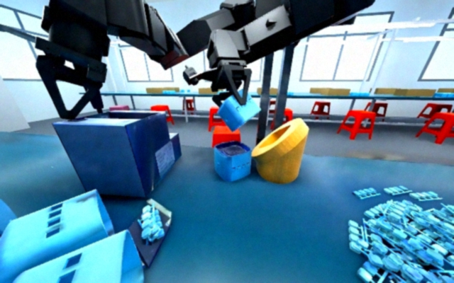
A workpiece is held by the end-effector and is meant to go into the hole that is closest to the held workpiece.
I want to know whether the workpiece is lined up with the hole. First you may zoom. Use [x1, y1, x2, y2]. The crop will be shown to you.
[210, 100, 310, 200]
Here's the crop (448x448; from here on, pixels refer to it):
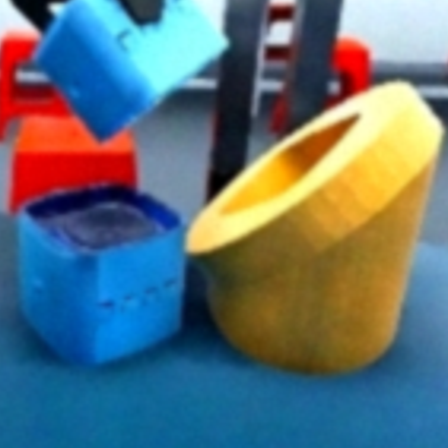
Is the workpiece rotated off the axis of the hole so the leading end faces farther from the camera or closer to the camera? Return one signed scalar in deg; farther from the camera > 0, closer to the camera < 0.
-1
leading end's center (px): (162, 98)
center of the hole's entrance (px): (285, 167)
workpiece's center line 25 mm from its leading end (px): (134, 62)
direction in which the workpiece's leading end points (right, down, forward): [0.61, 0.79, 0.01]
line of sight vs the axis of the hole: 78°
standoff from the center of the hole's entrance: 72.7 mm
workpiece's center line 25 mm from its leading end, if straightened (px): (133, 63)
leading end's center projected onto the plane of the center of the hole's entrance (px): (247, 199)
